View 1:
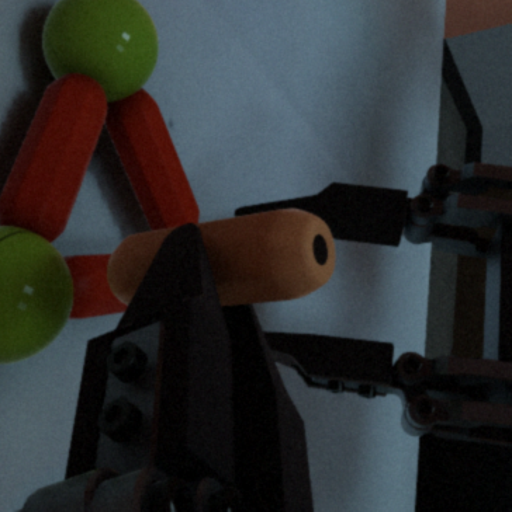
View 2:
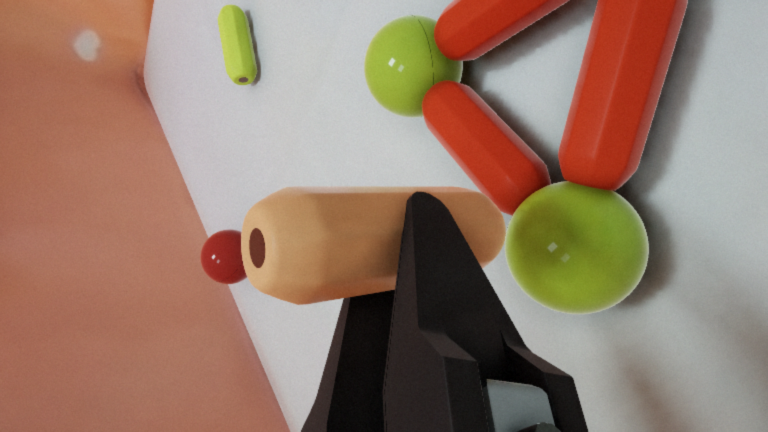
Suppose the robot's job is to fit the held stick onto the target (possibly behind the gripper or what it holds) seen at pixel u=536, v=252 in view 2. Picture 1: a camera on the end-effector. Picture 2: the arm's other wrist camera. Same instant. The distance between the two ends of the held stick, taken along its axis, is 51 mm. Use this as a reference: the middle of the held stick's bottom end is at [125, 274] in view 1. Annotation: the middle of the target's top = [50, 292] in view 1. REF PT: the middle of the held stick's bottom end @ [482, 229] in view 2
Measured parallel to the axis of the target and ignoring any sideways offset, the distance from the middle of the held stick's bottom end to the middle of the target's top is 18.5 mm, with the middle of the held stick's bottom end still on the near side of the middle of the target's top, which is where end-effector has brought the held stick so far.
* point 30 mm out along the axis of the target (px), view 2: [452, 264]
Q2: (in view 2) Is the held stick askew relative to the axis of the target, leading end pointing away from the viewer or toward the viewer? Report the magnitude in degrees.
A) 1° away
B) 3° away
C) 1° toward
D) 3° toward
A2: D
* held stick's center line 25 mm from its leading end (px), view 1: [212, 263]
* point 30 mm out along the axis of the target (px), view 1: [148, 288]
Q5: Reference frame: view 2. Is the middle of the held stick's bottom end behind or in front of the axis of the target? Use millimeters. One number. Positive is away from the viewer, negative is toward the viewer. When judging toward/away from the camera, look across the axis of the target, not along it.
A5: 0
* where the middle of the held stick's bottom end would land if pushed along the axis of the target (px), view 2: [531, 225]
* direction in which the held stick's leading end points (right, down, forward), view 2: [0.79, -0.04, 0.61]
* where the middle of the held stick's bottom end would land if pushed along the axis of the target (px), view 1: [67, 277]
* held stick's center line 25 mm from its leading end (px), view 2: [391, 237]
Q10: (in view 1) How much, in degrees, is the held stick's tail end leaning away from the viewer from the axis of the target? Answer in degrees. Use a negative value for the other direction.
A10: -1
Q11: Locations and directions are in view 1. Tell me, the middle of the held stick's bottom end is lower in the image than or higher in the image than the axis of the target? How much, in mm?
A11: 3 mm higher
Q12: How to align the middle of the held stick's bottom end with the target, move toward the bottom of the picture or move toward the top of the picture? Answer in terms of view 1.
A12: down
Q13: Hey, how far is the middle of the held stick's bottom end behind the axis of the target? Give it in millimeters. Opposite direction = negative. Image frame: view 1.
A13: 6
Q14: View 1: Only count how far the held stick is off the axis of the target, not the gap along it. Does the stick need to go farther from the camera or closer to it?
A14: Closer to the camera, by 6 mm.
